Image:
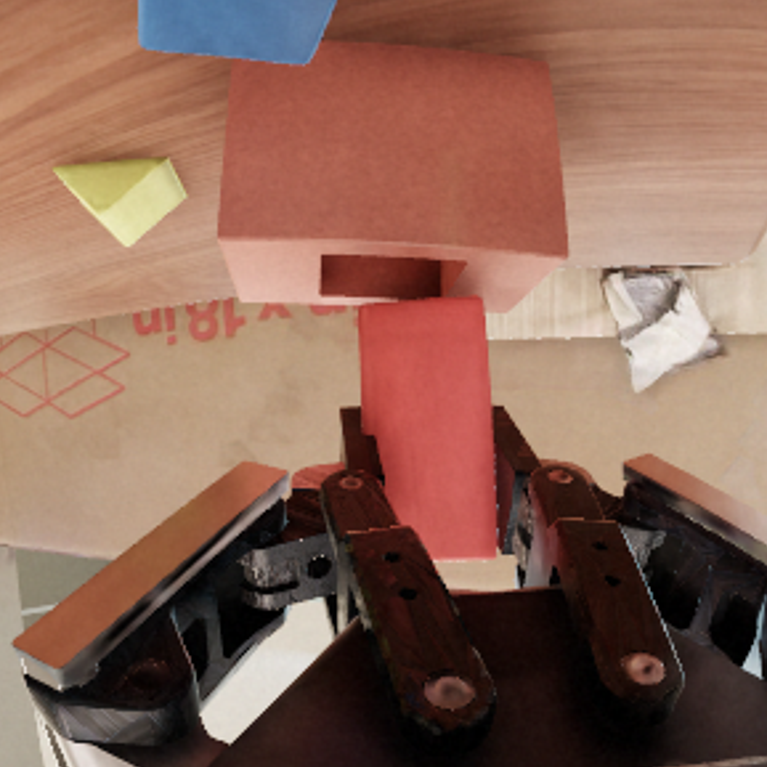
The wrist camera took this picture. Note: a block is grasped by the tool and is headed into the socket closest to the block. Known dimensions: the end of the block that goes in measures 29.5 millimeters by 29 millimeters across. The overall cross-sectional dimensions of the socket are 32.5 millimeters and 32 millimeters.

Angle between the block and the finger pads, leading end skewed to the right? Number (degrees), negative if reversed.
-1
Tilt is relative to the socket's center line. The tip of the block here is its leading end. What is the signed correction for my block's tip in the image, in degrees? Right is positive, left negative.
3°
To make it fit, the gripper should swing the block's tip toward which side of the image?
Right
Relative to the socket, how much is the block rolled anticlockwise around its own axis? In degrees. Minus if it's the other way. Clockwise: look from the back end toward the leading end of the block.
+13
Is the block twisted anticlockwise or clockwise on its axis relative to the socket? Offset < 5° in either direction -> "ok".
anticlockwise
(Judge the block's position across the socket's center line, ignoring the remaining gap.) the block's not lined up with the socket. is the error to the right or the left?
to the right
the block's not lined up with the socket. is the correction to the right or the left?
to the left
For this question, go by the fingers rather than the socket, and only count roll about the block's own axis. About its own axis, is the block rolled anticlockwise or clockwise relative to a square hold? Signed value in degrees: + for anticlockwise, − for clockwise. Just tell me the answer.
+13
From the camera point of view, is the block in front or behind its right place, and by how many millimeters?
Behind, 9 mm
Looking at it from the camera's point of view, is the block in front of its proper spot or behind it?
behind
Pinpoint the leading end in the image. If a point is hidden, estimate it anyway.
x=423, y=313
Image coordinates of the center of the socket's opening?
x=387, y=279
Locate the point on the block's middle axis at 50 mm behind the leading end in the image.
x=433, y=515
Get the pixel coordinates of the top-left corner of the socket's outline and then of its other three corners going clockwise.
x=320, y=253, x=469, y=261, x=441, y=301, x=318, y=296
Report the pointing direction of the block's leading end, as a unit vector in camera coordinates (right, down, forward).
[-0.03, -1.00, 0.05]
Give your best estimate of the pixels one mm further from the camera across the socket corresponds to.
1.3
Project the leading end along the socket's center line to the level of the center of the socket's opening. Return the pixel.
x=423, y=290
